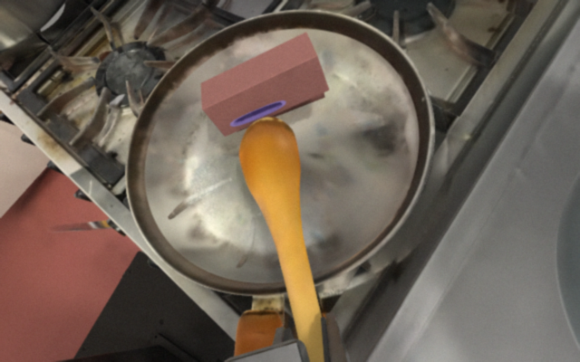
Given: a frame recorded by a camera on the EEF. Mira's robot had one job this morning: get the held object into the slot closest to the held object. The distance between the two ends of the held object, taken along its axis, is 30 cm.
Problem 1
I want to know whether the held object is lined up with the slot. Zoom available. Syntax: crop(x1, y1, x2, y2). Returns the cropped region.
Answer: crop(150, 90, 360, 300)
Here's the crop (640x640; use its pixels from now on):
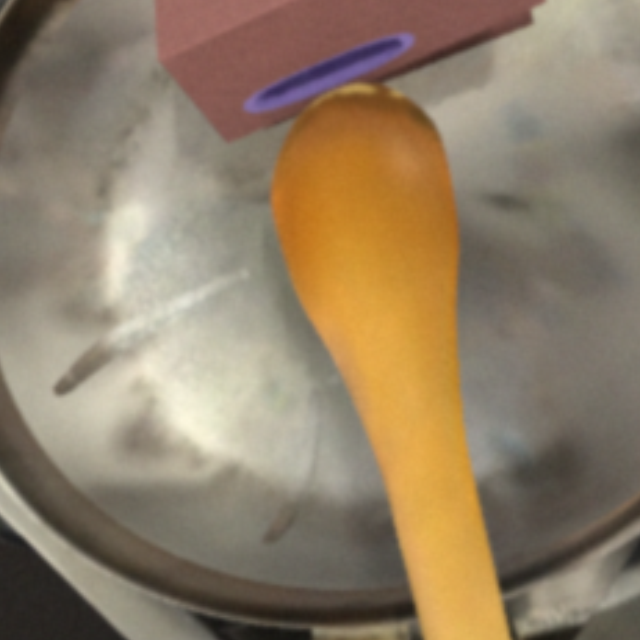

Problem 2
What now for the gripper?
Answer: Tilt the held object's back end 4° nearer to the camera, pivoting on its leading end. Shift the held object 3.4 mm nearer to the camera. Then push it straight in.
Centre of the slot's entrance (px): (328, 74)
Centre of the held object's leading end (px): (335, 93)
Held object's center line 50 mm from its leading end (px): (371, 244)
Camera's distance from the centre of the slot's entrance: 25.8 cm
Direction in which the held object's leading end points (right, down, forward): [-0.22, -0.81, 0.55]
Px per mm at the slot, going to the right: 3.9
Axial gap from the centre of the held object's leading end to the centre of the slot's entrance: 4.0 mm
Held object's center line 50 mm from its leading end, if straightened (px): (366, 236)
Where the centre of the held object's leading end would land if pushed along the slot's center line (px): (333, 83)
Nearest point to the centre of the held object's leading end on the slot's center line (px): (330, 84)
